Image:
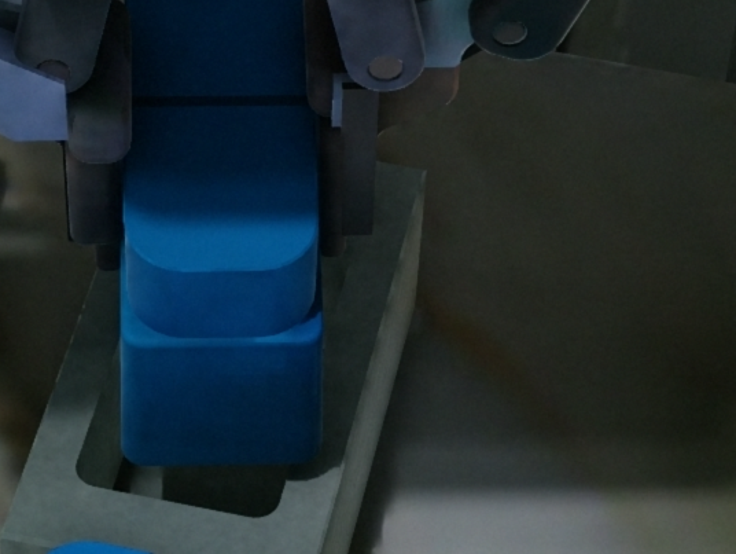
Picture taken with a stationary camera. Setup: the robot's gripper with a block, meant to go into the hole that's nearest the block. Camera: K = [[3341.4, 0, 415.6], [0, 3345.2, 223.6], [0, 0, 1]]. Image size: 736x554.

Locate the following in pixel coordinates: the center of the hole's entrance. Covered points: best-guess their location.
[219, 350]
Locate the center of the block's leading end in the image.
[219, 296]
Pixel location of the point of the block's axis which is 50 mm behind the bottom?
[219, 125]
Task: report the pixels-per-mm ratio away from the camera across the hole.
4.5
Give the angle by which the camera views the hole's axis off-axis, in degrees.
40°
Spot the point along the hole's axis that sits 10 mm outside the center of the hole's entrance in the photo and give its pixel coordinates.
[220, 312]
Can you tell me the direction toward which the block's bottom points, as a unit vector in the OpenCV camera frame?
[-0.05, 0.55, 0.84]
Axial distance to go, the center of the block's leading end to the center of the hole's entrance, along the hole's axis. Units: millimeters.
10.9 mm
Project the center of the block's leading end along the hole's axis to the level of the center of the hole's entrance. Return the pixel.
[218, 338]
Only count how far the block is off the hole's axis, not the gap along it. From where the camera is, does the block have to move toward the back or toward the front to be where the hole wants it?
front
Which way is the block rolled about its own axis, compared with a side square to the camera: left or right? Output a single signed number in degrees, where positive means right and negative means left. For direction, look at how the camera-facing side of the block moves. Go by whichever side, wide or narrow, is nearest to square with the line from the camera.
1
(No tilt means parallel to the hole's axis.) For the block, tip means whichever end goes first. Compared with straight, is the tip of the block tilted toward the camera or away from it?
The tip is tilted 9° away from the camera.
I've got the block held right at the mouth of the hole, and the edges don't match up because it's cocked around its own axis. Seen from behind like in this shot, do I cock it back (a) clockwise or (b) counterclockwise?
a
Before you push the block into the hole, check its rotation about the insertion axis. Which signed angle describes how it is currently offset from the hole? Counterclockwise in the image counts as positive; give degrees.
+15°
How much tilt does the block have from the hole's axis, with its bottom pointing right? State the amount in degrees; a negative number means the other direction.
1
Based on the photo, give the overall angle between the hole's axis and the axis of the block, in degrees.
9°
